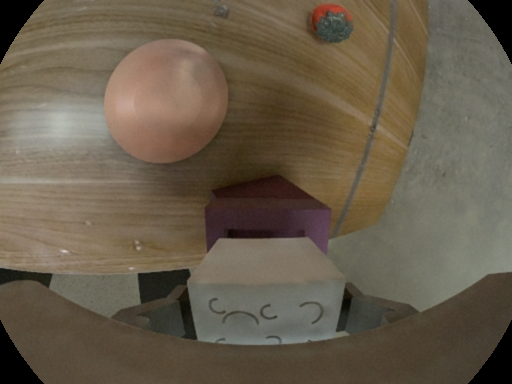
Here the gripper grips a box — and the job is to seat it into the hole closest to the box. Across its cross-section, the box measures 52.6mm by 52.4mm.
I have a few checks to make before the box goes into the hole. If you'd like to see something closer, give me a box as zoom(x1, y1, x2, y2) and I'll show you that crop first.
zoom(200, 160, 420, 380)
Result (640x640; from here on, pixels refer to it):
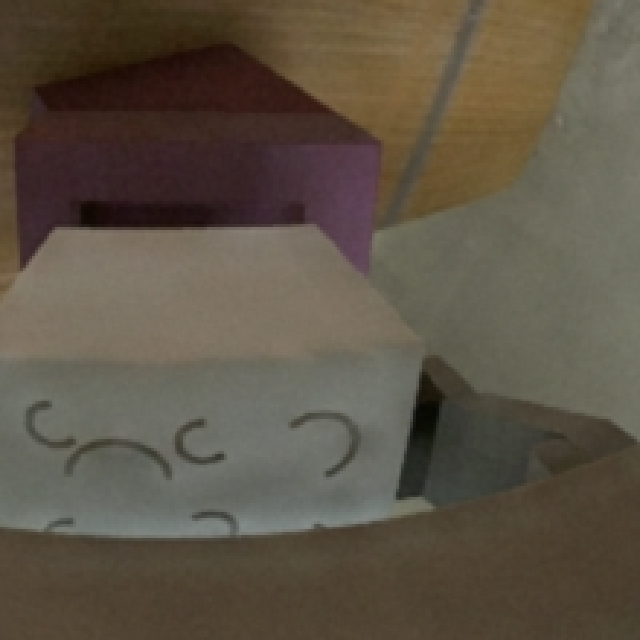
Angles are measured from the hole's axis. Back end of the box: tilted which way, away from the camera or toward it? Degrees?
Toward the camera, 6°
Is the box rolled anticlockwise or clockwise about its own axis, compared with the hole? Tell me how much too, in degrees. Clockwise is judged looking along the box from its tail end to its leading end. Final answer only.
1 degree anticlockwise
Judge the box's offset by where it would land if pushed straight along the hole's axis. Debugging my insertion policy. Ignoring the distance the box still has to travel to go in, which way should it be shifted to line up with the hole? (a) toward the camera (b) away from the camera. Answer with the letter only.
b
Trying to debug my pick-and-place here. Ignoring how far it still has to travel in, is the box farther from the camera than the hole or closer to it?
Closer
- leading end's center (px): (186, 346)
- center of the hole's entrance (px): (186, 307)
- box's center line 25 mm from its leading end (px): (189, 412)
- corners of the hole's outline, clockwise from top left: (69, 200), (305, 201), (285, 391), (80, 390)
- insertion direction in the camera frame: [0.01, -0.14, 0.99]
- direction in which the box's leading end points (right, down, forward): [0.02, -0.04, 1.00]
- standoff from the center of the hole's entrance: 24.4 mm
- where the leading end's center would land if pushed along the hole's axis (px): (183, 292)
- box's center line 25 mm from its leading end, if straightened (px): (189, 423)
